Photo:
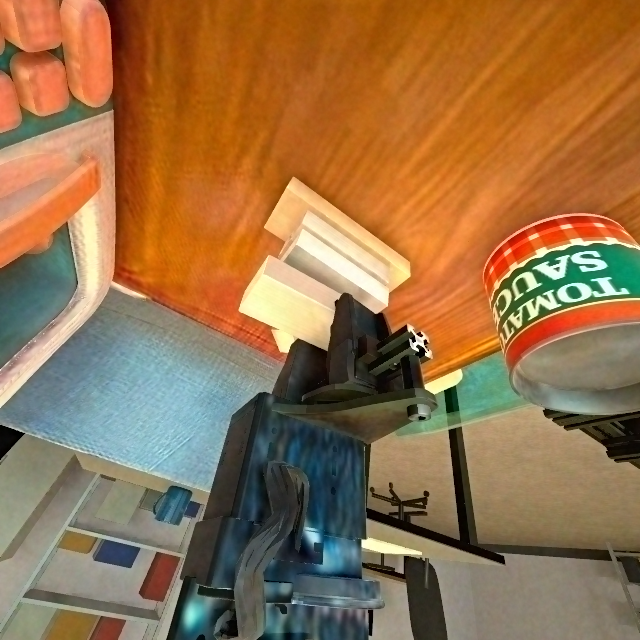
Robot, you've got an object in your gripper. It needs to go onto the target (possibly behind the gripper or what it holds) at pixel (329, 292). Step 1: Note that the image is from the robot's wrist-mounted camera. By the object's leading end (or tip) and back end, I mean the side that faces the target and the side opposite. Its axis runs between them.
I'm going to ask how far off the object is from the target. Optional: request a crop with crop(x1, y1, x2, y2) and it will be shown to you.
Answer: crop(130, 160, 390, 420)
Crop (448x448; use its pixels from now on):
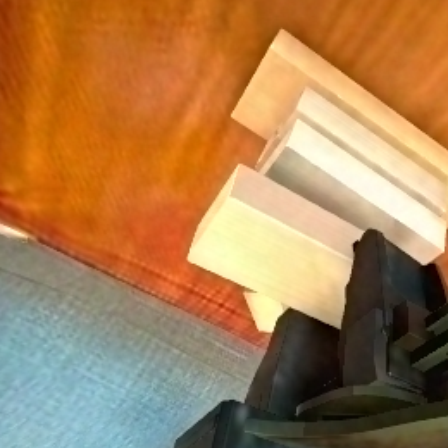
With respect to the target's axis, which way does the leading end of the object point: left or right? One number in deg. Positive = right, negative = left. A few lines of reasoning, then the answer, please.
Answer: Leading end at (306, 241)
10 mm back along its center line: (303, 265)
If it were straight, that would be at (299, 265)
The difference has a component of 3.9 px right
At about 3.36 px/mm, that's 3.9 / 3.36 = 1.2 mm
Its back end leans asin(1.2 / 10) = 7° that way, so its leading end points left
Answer: -7
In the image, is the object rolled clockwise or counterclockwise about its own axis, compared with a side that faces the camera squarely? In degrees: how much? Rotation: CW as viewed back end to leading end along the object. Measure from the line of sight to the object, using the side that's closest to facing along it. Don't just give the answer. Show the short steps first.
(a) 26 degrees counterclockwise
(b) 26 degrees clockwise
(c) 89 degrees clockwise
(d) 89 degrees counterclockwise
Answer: Across its leading end, its midline runs from (217, 195) to (384, 281)
Square to the camera, that would run from (208, 228) to (403, 255)
So it's rolled about 26° clockwise
Answer: b
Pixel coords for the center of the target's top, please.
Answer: (343, 227)
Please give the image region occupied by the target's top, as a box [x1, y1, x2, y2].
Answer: [241, 143, 446, 293]
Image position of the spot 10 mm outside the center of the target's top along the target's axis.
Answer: (338, 249)
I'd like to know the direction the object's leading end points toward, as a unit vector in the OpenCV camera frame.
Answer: [0.07, -0.75, 0.66]
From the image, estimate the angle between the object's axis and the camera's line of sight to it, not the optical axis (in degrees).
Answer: 45
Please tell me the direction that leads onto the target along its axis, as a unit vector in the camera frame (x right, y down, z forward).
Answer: [0.19, -0.73, 0.65]
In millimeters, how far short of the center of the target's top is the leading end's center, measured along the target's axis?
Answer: 9.8 mm
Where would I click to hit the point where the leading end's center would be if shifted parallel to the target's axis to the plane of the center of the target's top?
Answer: (313, 221)
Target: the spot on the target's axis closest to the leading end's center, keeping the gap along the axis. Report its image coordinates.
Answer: (338, 248)
